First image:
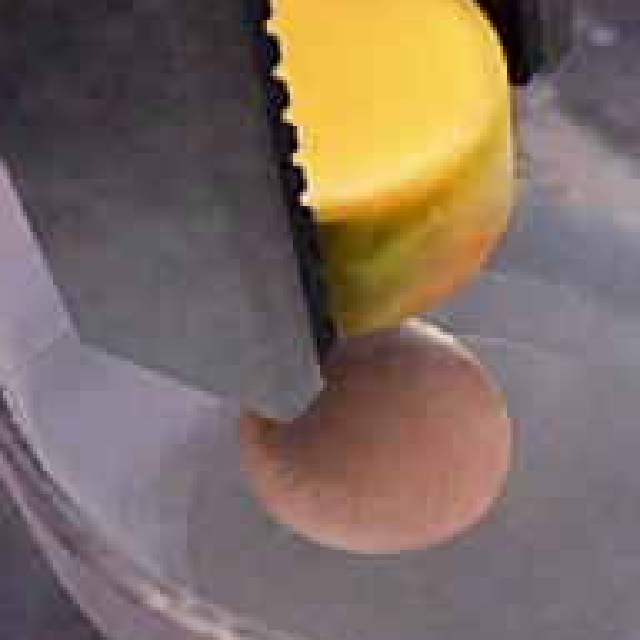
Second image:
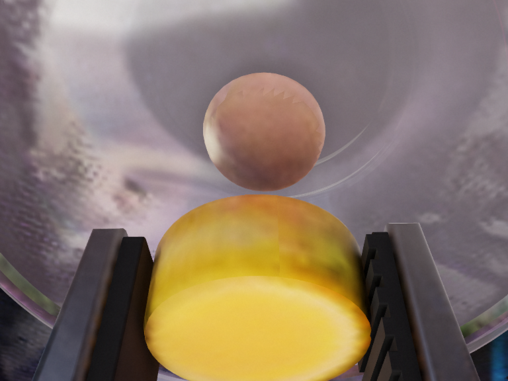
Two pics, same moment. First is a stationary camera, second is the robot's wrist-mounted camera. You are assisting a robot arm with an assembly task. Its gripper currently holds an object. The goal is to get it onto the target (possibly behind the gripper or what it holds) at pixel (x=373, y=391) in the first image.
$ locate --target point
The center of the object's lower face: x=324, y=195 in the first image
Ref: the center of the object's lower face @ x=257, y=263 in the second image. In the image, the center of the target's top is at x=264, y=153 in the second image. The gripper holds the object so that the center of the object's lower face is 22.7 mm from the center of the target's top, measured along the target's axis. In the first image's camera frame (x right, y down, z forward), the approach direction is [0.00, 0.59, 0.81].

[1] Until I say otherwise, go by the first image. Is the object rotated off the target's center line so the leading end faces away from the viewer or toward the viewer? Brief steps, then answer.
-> If it were straight, the object would be seen about 41° from end-on
It's seen about 43° from end-on
Its back end leans 43 - 41 = 2° away from the viewer, so its leading end points toward the viewer
=> Toward

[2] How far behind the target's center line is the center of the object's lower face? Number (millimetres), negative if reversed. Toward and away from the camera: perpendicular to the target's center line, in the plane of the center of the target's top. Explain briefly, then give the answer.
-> The first image: leading end at x=324, y=195, target at x=373, y=391
The second image: leading end at x=257, y=263, target at x=264, y=153
Let g be the gap along the axis, d the offset away from the first image's camera, and s the offset to the right in the first image
s ≈ -4.6 mm
In the first image it looks 16.2 mm out along the axis: 0.59 g + 0.81 d + 0.01 s = 16.2
In the second image it looks -0.4 mm across the axis (right is positive): -0.84 d - 0.54 s = -0.4
Solving: g = 22.8 mm, d = 3.4 mm
=> +3.4
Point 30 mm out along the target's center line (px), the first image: x=381, y=169
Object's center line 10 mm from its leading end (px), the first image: x=316, y=109
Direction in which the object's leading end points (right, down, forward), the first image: [0.07, 0.62, 0.78]
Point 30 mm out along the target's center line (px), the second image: x=259, y=273
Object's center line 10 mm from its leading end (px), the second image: x=255, y=318
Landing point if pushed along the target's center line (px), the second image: x=261, y=178
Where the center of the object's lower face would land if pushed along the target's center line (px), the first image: x=323, y=359
